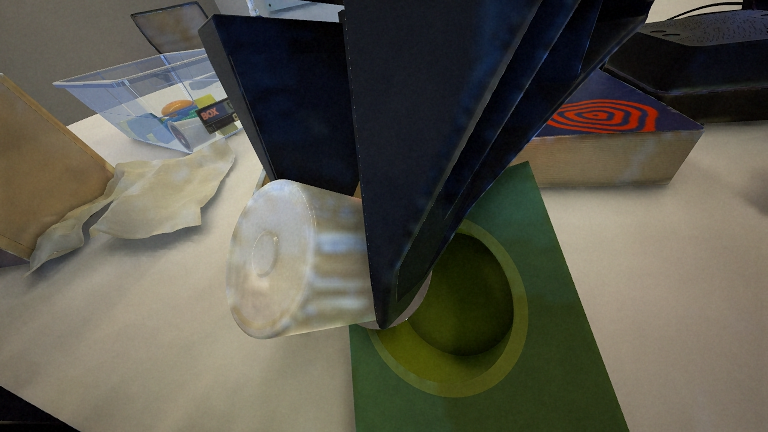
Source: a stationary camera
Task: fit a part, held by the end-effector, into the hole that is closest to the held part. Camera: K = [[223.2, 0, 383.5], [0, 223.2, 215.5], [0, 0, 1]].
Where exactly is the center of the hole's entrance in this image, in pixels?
(427, 295)

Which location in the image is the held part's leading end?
(372, 259)

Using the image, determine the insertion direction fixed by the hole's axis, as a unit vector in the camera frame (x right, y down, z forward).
[0.52, 0.20, 0.83]

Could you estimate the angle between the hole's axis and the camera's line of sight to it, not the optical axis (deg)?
21.6

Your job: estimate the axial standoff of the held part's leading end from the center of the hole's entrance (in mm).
2.6

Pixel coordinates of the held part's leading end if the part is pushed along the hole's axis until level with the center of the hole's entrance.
(375, 259)

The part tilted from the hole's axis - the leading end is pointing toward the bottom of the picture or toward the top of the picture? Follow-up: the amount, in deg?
0.4° up

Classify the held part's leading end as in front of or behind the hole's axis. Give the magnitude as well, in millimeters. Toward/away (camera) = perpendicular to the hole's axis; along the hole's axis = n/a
21.1 mm behind

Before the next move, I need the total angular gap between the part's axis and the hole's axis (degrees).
1.2
